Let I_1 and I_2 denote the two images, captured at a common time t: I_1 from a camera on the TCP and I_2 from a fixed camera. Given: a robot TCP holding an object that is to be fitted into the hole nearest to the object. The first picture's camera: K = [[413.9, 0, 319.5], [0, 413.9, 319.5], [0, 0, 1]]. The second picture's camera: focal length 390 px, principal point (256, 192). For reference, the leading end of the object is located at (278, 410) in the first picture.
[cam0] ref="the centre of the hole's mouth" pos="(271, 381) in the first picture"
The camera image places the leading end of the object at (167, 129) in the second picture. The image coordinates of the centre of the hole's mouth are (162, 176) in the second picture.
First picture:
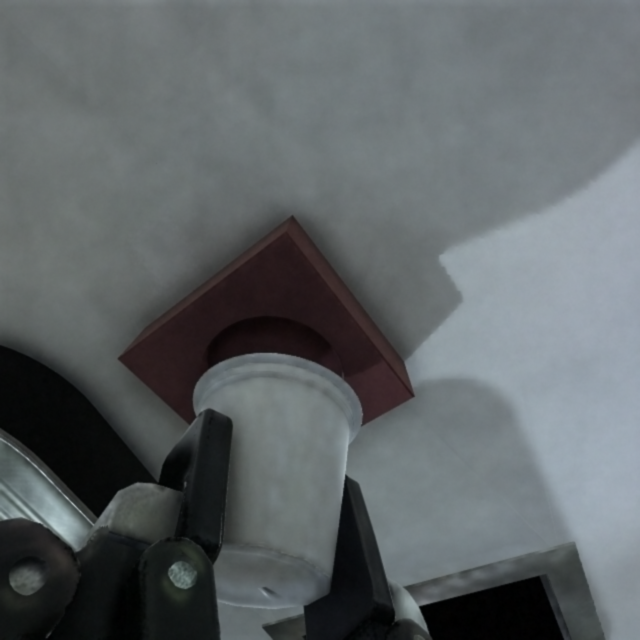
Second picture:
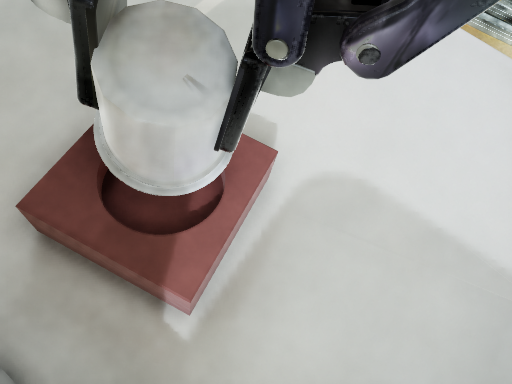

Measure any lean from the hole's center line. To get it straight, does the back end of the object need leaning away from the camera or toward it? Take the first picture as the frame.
Toward the camera
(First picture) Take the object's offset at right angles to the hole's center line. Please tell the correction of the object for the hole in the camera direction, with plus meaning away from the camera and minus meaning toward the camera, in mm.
+5.8 mm
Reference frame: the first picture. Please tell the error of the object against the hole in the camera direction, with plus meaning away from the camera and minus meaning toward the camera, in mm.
-5.8 mm
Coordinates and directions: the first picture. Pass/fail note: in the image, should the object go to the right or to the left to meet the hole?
To the left
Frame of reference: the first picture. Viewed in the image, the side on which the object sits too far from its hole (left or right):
Right
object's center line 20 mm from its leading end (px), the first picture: (267, 471)
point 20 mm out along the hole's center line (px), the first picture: (264, 416)
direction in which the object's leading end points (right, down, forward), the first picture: [0.07, -0.63, 0.77]
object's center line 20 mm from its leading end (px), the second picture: (167, 105)
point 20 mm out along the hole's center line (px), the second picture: (160, 149)
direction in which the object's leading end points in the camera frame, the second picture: [-0.21, 0.24, 0.95]
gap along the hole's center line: 23.2 mm
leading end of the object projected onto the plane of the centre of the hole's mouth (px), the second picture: (170, 163)
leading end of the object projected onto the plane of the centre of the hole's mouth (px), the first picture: (285, 369)
